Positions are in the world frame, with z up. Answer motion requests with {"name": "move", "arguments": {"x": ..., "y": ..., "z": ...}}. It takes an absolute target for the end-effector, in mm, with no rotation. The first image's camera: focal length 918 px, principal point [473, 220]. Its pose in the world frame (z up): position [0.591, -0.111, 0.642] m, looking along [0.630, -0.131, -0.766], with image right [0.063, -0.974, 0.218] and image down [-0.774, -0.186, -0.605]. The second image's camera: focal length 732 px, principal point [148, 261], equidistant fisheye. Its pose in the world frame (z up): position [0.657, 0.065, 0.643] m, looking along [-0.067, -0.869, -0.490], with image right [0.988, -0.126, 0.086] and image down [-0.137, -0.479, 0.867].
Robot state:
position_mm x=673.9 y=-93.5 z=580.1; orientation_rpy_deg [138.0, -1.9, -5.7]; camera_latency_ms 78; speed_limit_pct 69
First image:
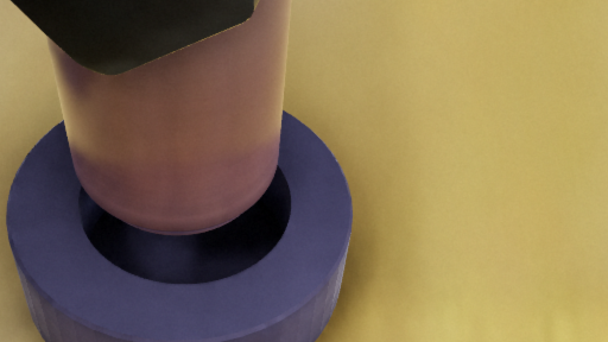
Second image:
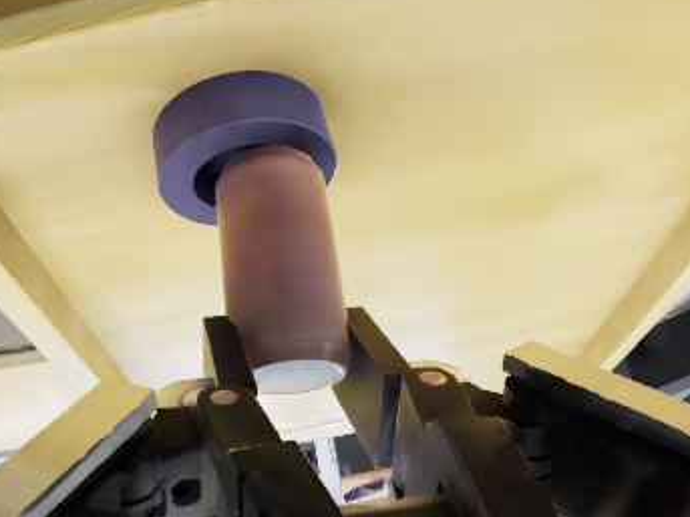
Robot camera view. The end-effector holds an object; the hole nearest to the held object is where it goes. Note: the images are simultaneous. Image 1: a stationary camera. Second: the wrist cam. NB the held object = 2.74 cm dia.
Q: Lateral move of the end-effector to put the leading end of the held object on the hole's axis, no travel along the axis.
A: {"name": "move", "arguments": {"x": 669.0, "y": -96.0, "z": 580.1}}
